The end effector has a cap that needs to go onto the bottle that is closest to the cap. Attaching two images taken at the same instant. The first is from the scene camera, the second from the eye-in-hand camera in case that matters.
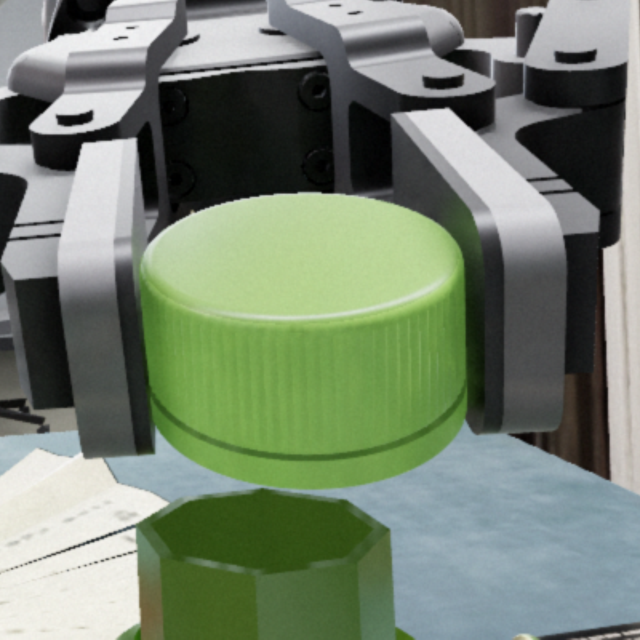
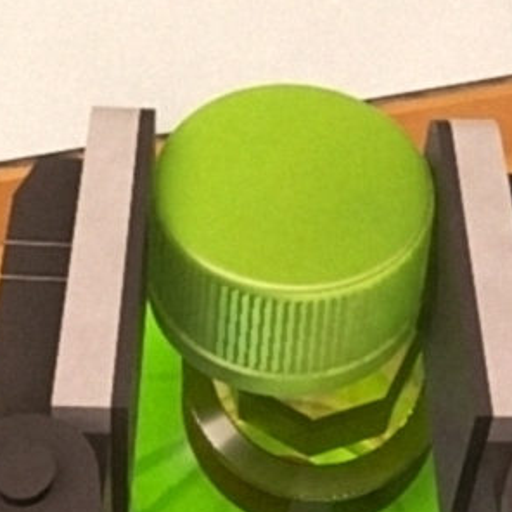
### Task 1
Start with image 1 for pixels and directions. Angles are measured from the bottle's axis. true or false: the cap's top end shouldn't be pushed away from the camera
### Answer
false
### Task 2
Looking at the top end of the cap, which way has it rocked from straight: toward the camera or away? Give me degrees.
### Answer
Toward the camera, 20°
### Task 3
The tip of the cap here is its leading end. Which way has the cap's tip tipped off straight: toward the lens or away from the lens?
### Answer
Away from the lens, by 20°.
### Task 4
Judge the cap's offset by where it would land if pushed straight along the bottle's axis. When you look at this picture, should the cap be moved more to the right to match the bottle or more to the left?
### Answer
left
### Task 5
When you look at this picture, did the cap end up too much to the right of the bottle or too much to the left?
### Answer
right
